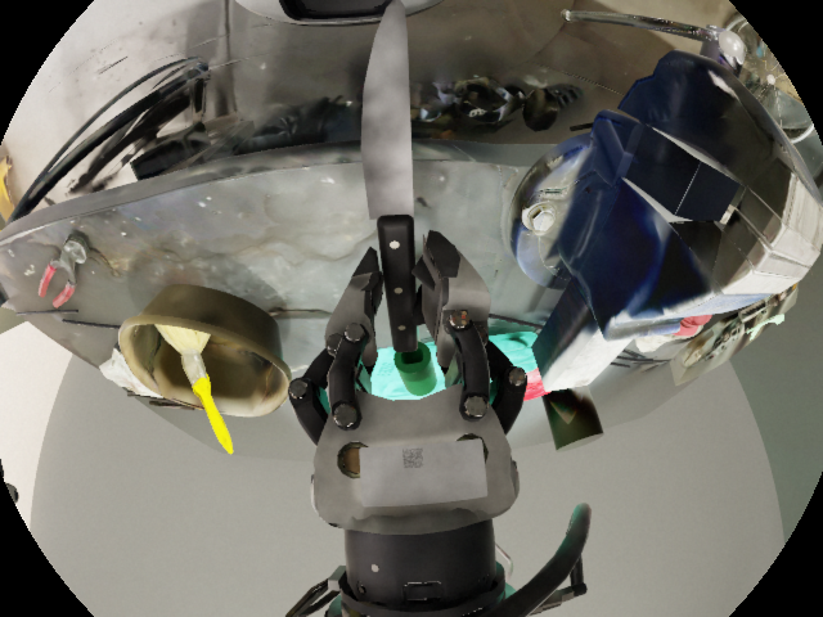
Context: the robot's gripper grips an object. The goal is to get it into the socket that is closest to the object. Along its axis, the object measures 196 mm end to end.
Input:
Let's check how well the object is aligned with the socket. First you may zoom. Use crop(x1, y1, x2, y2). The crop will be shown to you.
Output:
crop(350, 270, 480, 400)
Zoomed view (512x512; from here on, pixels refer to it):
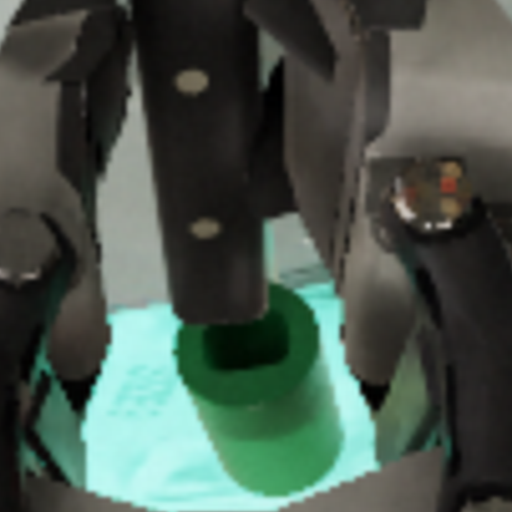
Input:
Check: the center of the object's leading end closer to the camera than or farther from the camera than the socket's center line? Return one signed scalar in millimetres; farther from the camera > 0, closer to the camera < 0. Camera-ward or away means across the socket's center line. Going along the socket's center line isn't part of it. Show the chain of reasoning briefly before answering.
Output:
Leading end at (219,304), socket at (245,341)
Gap along the axis ≈ 28.2 mm
Pushed straight in, it lands at (246,378)
Its miss has a component of 35.9 px closer to the camera
Scale that way ≈ 4.34 px/mm
Offset = 35.9 / 4.34 = 8.3 mm
Answer: -8.3
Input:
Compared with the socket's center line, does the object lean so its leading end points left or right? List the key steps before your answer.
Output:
Leading end at (219,304)
50 mm back along its center line: (203,109)
If it were straight, that would be at (153,124)
The difference has a component of 52.1 px right
At about 6.94 px/mm, that's 52.1 / 6.94 = 7.5 mm
Its rear end leans asin(7.5 / 50) = 9° that way, so its leading end points left
Answer: left
